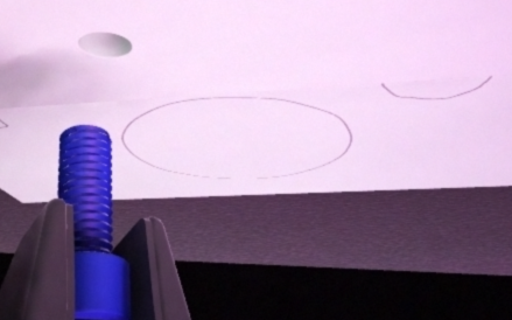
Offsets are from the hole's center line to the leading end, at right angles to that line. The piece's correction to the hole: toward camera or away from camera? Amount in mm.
Away from camera, 2.1 mm.
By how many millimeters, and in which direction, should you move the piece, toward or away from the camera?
2.1 mm away from the camera
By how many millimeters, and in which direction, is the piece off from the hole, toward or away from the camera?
2.1 mm toward the camera
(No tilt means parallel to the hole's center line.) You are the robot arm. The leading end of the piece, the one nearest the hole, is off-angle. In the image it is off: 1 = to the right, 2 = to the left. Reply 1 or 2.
2
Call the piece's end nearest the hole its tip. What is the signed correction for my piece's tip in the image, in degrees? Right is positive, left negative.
4°
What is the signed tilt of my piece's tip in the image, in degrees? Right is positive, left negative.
-4°
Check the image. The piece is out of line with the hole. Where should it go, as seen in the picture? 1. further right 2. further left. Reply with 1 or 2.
1
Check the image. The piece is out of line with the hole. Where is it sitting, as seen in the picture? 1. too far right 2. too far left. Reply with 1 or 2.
2
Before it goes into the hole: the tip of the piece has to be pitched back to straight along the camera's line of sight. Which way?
Toward the lens
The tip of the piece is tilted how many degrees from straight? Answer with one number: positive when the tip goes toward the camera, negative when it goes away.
-9°
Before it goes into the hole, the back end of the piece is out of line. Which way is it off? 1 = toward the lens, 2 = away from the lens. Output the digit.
1
